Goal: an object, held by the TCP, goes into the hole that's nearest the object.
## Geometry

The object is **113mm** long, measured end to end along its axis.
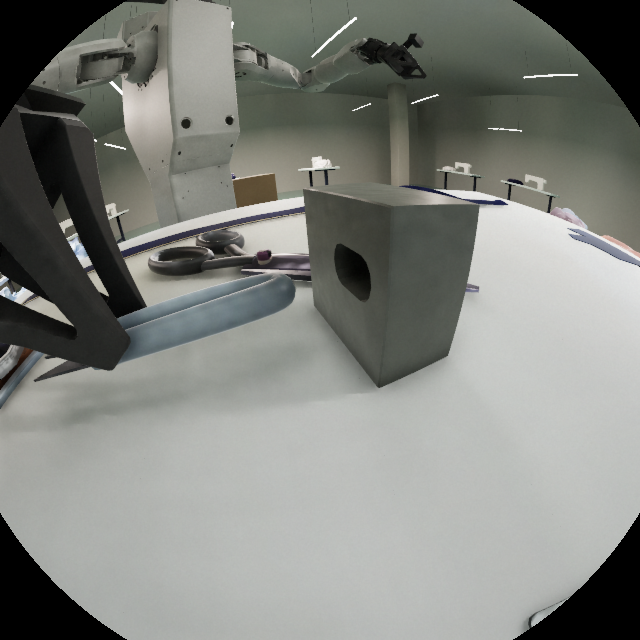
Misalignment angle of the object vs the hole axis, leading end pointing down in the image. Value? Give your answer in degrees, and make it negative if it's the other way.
-1

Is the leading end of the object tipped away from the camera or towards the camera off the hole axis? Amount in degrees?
towards, 7 degrees

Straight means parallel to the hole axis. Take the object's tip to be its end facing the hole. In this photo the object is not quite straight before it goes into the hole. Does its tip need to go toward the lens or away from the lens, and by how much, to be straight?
Away from the lens, 7°

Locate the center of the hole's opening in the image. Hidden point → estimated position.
x=350, y=271

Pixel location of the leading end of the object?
x=294, y=286

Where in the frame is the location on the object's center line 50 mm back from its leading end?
x=144, y=330

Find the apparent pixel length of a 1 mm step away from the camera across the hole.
1.3

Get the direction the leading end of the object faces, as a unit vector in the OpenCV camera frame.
[0.95, -0.27, 0.15]

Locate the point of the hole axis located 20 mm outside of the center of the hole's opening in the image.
x=289, y=285

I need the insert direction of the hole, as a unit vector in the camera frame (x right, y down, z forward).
[0.92, -0.27, 0.27]

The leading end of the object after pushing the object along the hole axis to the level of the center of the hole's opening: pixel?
x=350, y=273

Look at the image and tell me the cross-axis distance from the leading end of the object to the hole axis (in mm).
0.6 mm
